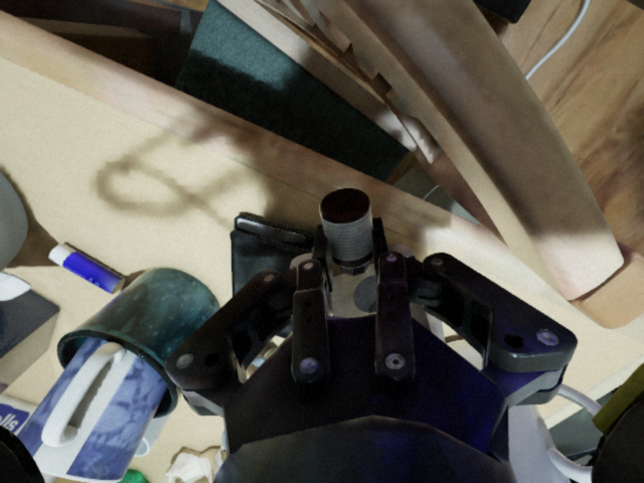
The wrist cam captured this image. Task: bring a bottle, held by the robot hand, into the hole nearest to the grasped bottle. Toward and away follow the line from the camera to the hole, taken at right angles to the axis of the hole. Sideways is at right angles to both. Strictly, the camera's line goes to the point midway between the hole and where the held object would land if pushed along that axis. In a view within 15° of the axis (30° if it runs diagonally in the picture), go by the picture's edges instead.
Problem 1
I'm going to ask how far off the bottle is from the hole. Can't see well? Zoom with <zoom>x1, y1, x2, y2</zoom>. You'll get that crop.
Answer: <zoom>250, 150, 420, 320</zoom>
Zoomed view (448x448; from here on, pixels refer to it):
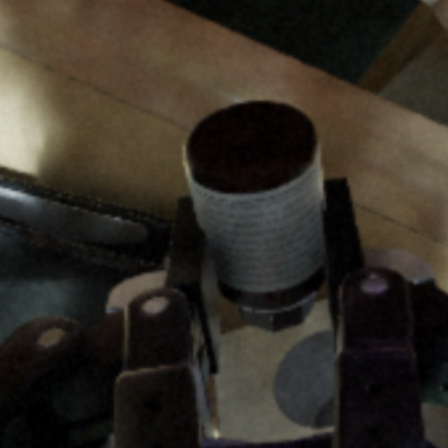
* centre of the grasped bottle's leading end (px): (275, 302)
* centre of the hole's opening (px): (326, 376)
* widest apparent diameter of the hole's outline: 114 px
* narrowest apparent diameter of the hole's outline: 93 px
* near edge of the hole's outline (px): (354, 417)
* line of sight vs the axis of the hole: 37°
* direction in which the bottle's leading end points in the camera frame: [0.18, 0.73, 0.66]
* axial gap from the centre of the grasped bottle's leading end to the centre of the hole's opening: 32.7 mm
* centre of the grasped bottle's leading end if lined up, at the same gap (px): (276, 304)
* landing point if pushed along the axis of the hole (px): (325, 375)

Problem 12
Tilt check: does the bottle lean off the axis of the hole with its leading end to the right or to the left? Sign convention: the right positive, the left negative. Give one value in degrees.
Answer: -17

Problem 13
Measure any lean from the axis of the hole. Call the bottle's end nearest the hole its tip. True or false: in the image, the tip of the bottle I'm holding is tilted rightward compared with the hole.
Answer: False
